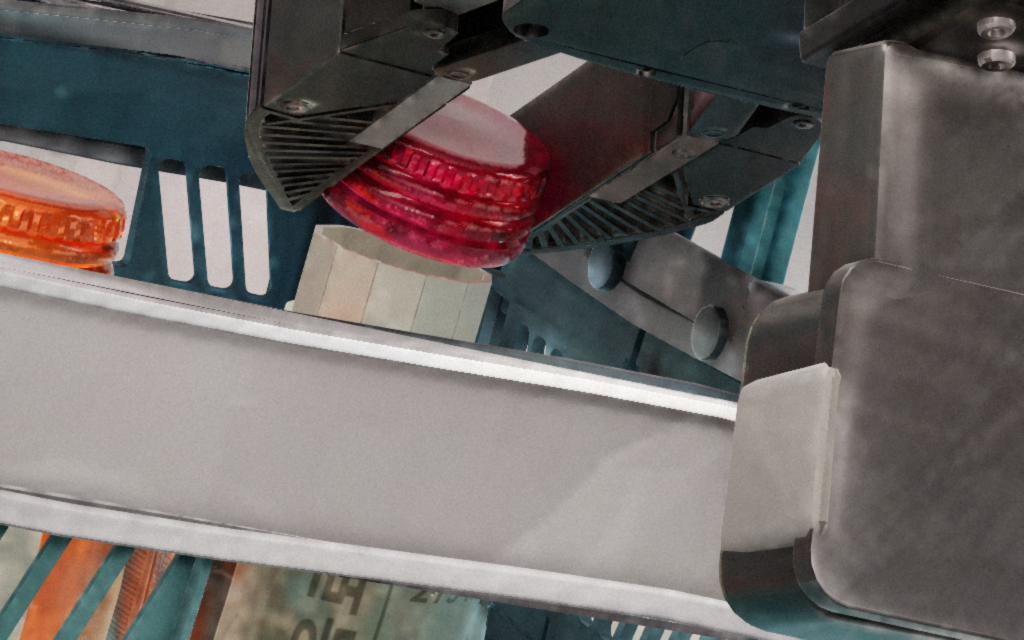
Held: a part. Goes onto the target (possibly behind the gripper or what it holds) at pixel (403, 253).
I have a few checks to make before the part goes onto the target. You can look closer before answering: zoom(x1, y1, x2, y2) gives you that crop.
zoom(250, 20, 570, 340)
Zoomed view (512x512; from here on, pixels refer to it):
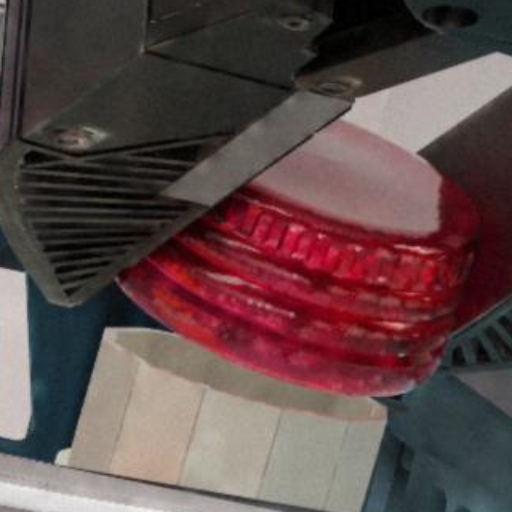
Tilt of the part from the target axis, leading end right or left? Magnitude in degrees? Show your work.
Leading end at [267, 317]
10 mm back along its center line: [298, 237]
If it were straight, that would be at [292, 230]
The difference has a component of 8.0 px right
At about 9.18 px/mm, that's 8.0 / 9.18 = 0.9 mm
Its top leans asin(0.9 / 10) = 5° that way, so its leading end points left
So: Left, 5°
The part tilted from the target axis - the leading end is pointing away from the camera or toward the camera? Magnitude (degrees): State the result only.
Away, 12°
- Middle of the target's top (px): [246, 373]
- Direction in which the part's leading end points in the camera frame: [-0.35, 0.86, 0.37]
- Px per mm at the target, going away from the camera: 1.5
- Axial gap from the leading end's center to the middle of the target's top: 6.6 mm
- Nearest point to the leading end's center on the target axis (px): [262, 316]
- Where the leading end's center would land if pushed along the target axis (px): [250, 374]
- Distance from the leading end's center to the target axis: 0.5 mm
